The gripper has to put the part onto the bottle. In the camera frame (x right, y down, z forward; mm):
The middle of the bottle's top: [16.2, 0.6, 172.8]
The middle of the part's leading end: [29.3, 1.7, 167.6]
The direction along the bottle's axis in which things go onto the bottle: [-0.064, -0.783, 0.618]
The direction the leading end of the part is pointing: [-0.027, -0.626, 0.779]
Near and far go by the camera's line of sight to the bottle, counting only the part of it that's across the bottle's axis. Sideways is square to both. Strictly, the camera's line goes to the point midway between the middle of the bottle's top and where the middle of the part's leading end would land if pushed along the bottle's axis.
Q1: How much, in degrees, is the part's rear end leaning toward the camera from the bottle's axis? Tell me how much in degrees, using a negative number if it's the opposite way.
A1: 13
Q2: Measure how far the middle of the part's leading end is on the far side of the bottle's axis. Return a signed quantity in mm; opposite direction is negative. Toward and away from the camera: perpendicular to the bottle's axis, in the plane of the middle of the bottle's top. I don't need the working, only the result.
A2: -0.6
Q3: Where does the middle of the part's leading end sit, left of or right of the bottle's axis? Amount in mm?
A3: Right, 13.2 mm
